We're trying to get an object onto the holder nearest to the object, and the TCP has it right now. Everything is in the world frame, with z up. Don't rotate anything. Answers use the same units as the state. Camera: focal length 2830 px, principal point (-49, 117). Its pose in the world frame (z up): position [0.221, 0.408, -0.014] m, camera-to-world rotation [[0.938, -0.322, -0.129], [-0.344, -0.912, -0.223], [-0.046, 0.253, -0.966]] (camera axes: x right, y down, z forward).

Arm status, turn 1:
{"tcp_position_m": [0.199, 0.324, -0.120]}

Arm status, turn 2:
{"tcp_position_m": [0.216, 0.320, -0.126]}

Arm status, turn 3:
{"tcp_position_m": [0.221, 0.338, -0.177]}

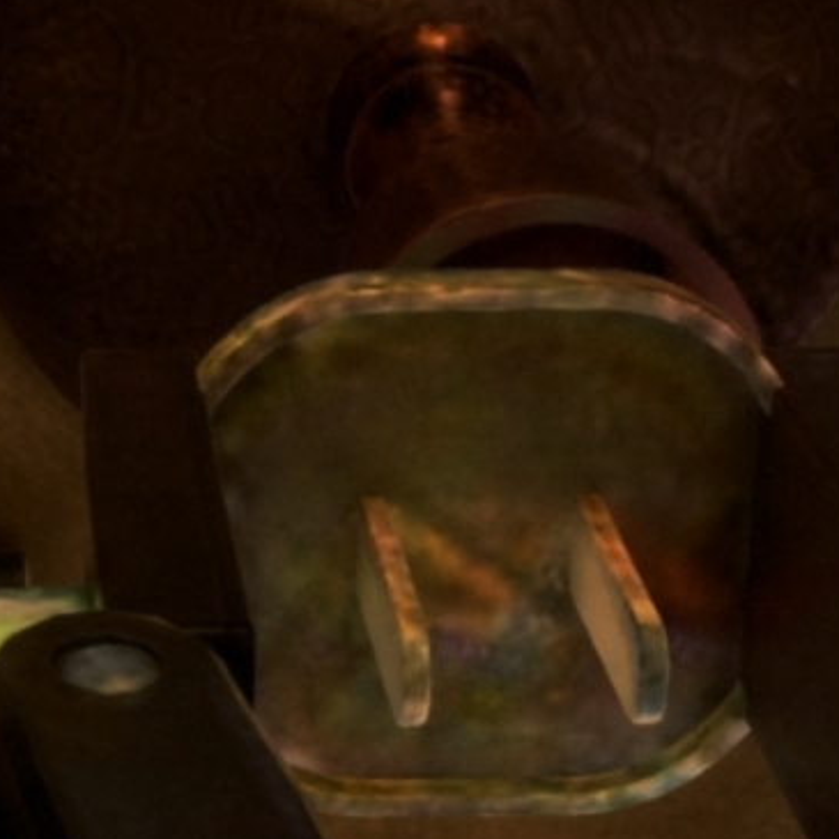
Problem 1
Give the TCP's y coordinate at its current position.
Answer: 0.338 m
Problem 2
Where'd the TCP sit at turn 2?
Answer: [0.216, 0.320, -0.126]
